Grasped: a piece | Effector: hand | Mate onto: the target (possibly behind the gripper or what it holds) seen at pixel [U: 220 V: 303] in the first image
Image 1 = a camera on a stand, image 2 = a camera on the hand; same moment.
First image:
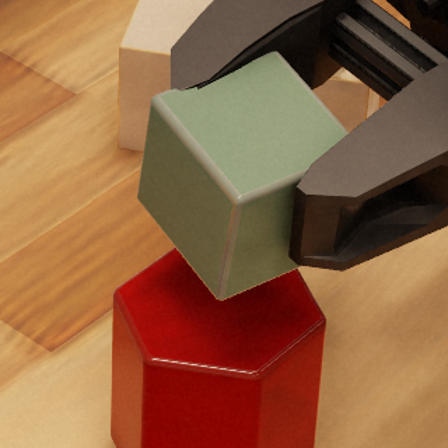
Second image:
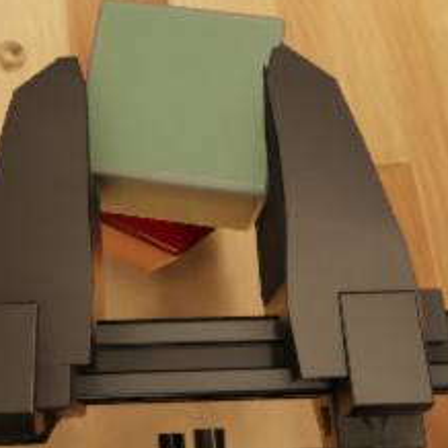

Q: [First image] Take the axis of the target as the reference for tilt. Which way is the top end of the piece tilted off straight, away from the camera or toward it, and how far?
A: Toward the camera, 9 degrees
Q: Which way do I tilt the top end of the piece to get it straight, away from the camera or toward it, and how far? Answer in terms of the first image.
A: Away from the camera, 9 degrees
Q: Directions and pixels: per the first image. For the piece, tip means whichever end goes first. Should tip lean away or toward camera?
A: toward
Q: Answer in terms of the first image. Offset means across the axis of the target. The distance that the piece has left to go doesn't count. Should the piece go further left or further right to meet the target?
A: left
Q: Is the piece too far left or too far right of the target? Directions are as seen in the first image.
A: right
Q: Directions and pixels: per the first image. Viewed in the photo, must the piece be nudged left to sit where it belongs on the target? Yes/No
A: Yes
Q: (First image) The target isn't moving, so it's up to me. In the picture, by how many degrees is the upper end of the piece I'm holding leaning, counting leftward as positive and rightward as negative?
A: -6°
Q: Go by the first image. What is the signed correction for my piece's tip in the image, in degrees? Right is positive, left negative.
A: 6°
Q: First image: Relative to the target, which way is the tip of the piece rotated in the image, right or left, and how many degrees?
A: Left, 6 degrees
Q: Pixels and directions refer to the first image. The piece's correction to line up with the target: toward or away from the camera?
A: Toward
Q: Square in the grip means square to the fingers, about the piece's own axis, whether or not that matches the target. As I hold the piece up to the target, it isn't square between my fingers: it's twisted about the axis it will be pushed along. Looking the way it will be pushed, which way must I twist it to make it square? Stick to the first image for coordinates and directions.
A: Counterclockwise
